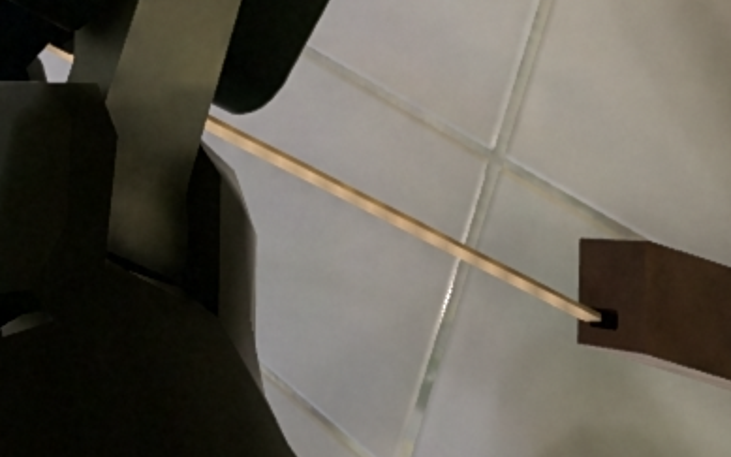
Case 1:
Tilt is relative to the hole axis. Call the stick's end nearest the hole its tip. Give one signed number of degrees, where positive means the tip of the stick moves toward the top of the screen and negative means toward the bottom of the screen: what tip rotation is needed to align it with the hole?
8
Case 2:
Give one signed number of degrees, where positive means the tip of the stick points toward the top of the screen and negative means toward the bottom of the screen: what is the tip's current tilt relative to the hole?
-8
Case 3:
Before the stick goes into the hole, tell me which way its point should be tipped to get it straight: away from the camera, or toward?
Toward
